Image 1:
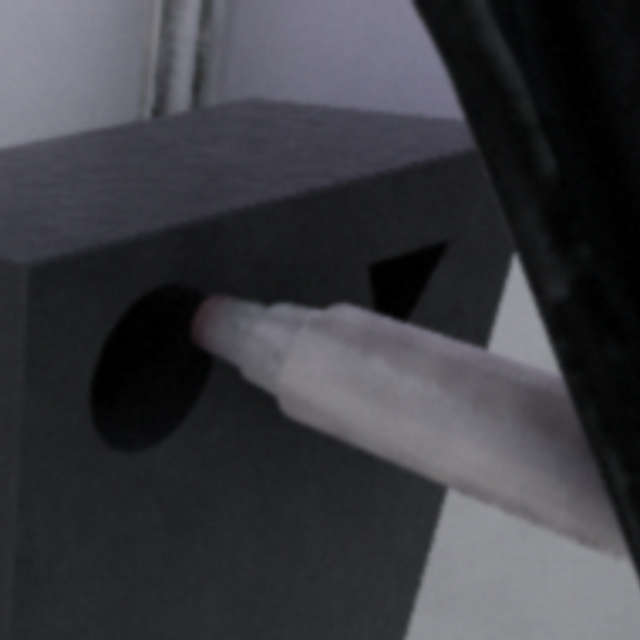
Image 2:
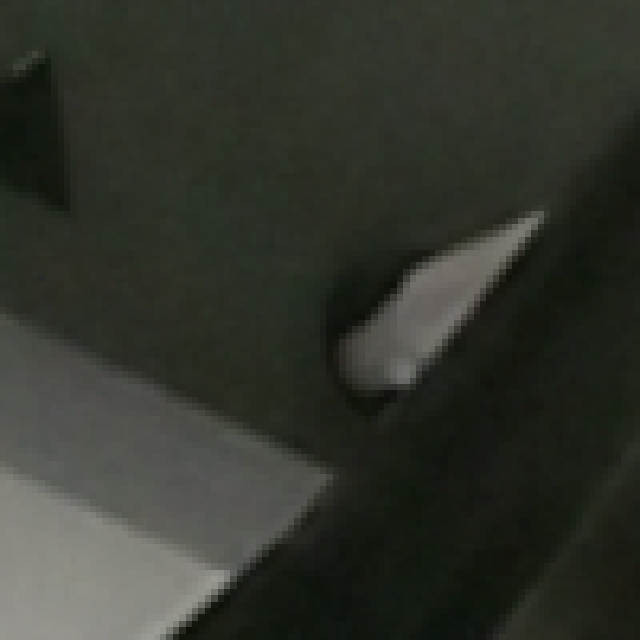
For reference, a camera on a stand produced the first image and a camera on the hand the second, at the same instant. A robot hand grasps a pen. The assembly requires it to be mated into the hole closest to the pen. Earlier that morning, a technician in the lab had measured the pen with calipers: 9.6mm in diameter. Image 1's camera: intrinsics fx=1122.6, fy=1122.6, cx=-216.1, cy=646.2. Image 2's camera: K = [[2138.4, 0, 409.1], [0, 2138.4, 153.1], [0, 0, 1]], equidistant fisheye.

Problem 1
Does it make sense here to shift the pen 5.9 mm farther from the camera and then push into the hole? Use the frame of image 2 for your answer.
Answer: No. Swing the pen's tail end 3 deg closer to the camera, pivoting on its leading end. Then make that move, and guide it straight in.
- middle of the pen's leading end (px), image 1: (201, 317)
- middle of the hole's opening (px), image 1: (154, 371)
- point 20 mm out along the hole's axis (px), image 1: (349, 439)
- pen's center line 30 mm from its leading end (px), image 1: (524, 441)
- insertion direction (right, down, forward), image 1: [-0.51, -0.45, 0.73]
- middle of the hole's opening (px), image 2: (409, 340)
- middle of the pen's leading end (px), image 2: (356, 365)
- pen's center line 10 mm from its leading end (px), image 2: (430, 335)
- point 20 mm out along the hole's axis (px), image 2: (555, 286)
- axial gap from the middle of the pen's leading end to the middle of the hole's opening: 1.0 mm
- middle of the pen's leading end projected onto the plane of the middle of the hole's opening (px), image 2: (349, 367)
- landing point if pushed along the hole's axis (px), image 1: (192, 314)
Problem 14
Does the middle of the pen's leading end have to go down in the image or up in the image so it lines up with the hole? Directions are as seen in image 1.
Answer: down
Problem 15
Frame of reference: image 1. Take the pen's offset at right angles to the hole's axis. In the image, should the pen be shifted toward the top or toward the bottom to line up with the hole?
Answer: Toward the bottom
